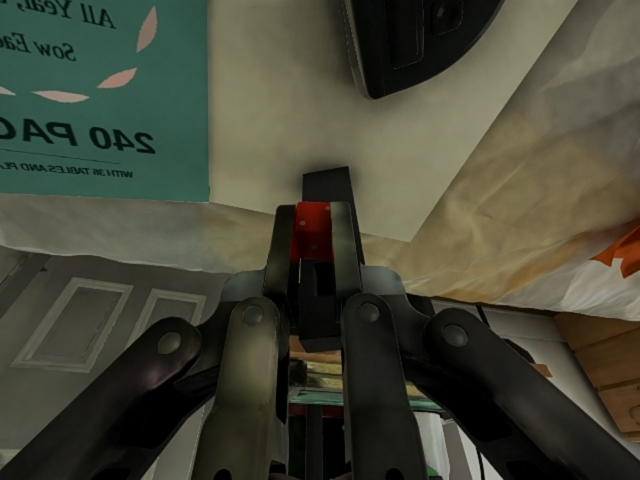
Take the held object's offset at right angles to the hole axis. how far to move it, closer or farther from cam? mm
closer, 2 mm
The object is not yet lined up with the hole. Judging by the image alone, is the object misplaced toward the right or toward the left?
Toward the left
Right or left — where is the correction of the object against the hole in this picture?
Right
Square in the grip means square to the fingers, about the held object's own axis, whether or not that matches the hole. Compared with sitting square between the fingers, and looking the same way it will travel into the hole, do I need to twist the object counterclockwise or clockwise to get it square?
counterclockwise
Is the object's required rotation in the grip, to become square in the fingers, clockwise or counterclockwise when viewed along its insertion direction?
Counterclockwise
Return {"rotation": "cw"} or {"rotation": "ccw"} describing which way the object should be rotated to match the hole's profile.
{"rotation": "ccw"}
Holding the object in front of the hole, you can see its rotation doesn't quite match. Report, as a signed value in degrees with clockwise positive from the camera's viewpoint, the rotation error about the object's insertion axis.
+8 degrees
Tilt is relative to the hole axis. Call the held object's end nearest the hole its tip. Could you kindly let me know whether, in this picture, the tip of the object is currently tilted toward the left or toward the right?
The tip is tilted toward the left.
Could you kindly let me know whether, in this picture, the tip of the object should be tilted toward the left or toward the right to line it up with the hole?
The tip should be tilted toward the right.
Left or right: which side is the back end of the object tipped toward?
Right
